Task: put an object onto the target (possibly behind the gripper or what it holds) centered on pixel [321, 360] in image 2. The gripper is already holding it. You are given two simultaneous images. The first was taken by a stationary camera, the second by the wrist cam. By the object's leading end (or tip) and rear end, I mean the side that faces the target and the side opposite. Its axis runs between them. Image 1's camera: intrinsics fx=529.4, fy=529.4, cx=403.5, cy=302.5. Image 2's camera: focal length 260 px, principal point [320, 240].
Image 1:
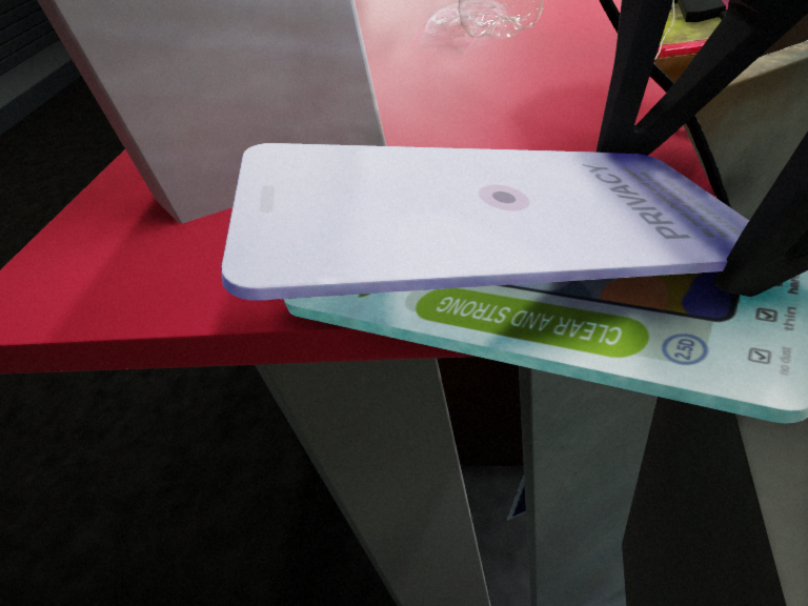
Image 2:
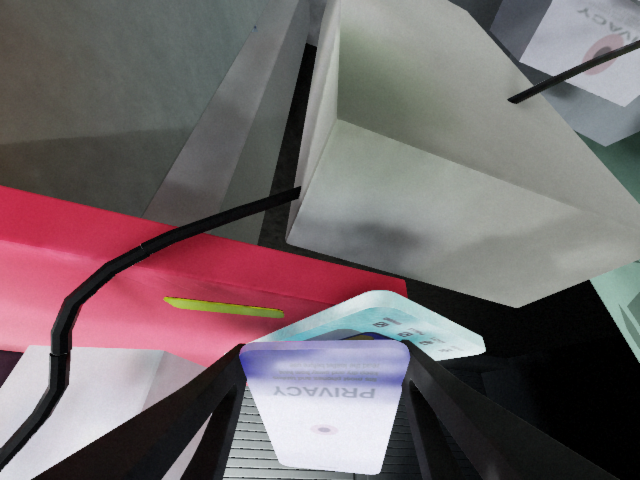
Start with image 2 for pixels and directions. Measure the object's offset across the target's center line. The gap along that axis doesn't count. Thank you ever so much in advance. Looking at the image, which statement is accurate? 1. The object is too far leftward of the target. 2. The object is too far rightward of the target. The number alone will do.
2
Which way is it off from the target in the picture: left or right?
Right
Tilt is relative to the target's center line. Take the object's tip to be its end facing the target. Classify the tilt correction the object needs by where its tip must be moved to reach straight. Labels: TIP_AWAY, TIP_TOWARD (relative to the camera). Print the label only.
TIP_TOWARD
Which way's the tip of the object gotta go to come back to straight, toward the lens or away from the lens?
Toward
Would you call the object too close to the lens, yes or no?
No
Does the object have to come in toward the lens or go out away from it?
in
